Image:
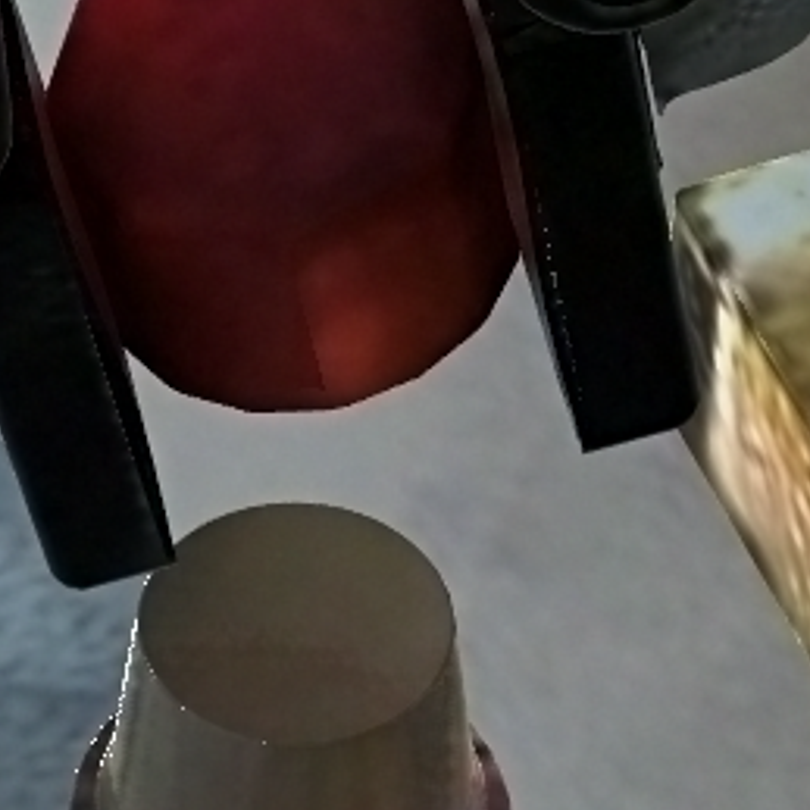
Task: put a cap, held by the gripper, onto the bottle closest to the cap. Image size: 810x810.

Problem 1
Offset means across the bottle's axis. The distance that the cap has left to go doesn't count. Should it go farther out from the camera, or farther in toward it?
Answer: Farther in toward the camera, 7.1 mm.
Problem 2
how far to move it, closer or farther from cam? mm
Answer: closer, 7.1 mm
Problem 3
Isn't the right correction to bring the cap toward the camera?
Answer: Yes
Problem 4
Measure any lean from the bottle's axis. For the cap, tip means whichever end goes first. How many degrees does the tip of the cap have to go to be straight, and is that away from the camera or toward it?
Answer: 4°, toward the camera
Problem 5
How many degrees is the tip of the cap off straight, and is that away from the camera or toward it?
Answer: 4°, away from the camera
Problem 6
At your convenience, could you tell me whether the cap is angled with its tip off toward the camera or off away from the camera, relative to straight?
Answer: Away
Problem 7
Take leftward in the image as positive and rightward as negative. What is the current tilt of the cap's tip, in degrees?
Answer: -11°
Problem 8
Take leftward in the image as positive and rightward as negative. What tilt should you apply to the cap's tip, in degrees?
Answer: 11°
